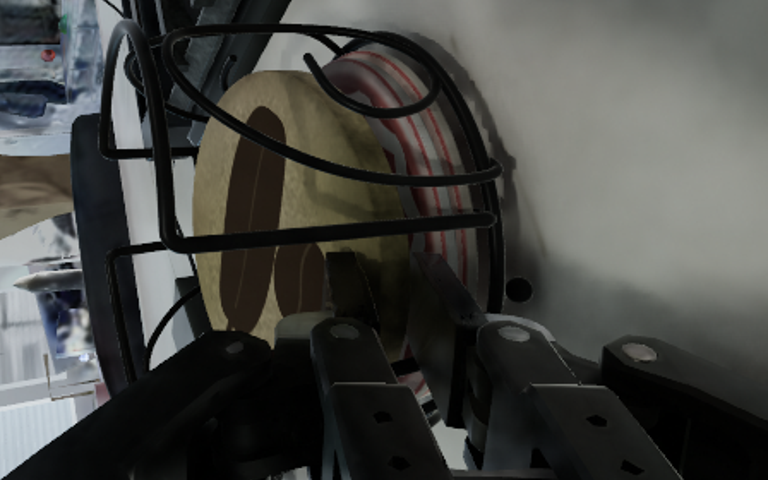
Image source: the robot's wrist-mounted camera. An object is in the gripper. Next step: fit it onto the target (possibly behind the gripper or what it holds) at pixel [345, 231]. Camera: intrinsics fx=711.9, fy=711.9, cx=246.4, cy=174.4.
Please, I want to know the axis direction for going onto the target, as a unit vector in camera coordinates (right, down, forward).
[0.95, -0.09, 0.31]
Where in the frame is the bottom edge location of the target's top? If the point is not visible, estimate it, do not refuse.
[371, 407]
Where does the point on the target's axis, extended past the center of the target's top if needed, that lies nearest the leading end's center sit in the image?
[293, 238]
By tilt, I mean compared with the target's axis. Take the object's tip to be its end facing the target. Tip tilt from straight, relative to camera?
11° away from the camera.
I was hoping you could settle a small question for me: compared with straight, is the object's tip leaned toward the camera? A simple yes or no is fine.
No
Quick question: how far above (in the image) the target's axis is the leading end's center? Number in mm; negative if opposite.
-1.4
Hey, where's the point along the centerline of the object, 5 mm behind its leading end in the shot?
[279, 245]
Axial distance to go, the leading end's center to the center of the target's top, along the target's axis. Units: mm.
16.7 mm
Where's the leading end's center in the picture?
[293, 243]
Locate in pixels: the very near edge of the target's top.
[440, 218]
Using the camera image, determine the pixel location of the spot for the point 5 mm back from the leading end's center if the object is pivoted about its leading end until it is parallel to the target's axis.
[277, 245]
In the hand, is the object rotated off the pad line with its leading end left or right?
right
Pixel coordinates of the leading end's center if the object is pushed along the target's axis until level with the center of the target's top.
[346, 236]
